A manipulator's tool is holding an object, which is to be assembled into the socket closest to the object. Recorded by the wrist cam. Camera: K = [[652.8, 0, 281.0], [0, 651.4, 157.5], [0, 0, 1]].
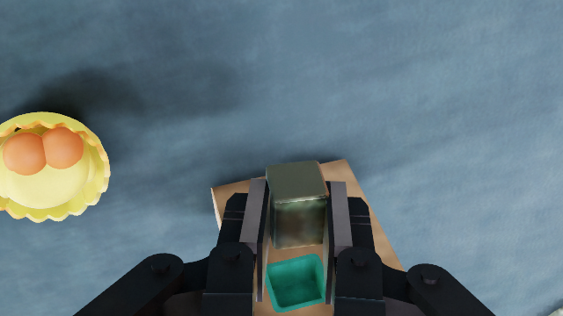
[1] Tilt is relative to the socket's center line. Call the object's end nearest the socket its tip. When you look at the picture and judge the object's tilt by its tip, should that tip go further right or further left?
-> The tip should go further right.
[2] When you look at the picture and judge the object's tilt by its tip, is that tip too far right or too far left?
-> The tip is too far left.
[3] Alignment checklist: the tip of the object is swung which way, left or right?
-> left
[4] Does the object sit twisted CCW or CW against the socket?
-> It sits twisted 5° CW.
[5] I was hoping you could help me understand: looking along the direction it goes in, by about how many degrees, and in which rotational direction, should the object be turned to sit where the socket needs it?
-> 5° counterclockwise
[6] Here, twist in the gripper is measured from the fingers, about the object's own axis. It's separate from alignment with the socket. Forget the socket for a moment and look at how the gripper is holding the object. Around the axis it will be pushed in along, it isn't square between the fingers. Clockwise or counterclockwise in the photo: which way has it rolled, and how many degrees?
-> counterclockwise, 12 degrees
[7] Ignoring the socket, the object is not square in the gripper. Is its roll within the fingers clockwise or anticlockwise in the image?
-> Anticlockwise
